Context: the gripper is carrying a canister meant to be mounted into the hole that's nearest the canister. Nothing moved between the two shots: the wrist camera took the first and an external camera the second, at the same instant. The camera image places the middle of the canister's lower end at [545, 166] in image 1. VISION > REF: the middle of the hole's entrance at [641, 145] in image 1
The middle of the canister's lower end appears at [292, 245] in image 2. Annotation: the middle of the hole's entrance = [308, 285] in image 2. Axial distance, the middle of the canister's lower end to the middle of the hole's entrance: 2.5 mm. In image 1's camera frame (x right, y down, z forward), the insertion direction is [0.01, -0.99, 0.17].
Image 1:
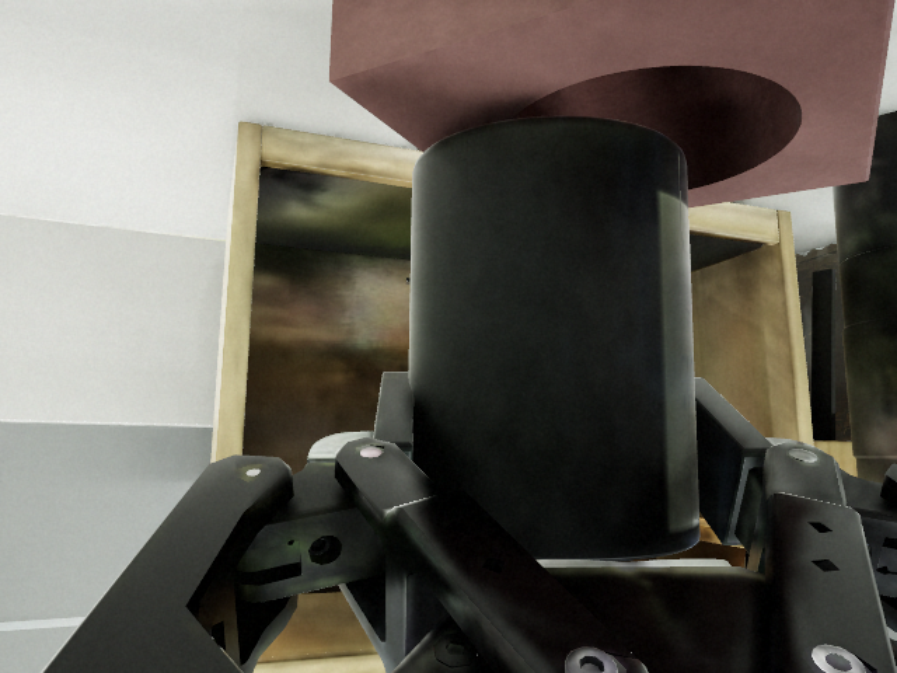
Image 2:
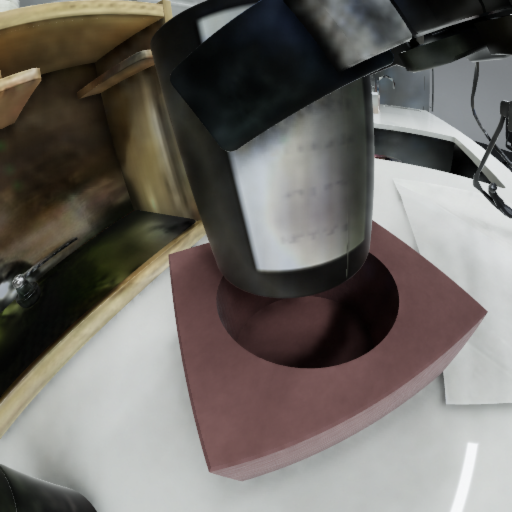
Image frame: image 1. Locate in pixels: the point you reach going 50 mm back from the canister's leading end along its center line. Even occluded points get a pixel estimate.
[547, 379]

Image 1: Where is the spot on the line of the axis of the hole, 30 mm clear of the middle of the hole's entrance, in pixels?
[645, 274]

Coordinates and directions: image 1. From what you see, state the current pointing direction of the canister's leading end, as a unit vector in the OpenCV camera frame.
[0.01, -1.00, 0.09]

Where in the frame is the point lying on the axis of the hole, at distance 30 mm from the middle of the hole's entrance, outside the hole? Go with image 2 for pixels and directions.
[309, 207]

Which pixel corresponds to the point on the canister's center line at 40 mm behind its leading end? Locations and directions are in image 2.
[278, 149]

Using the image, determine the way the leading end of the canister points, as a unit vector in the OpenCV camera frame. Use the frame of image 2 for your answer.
[0.18, 0.80, 0.58]

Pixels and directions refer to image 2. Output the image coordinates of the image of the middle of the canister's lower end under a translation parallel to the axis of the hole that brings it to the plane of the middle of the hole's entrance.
[292, 250]

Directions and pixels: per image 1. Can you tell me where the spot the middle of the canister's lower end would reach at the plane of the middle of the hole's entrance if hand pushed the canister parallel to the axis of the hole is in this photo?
[545, 156]

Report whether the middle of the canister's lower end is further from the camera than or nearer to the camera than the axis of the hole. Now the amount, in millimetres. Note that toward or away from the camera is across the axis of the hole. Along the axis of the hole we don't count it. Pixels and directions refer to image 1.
Further, 2.0 mm

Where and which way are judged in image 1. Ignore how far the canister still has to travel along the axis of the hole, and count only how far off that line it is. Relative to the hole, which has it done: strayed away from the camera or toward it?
away

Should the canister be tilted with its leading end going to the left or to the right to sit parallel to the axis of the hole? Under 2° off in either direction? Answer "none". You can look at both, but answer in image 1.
none

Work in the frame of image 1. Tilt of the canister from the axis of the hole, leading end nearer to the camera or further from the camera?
Nearer

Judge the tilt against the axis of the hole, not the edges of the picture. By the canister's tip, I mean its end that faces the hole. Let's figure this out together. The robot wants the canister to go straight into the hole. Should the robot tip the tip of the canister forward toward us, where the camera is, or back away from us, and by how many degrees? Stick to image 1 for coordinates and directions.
Back away from us, 4 degrees.

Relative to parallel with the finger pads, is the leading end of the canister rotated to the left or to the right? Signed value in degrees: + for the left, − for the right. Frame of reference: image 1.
0

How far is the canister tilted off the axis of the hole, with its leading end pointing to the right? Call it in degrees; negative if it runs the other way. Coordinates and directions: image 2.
4

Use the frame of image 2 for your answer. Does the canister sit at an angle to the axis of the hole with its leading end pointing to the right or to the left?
Right
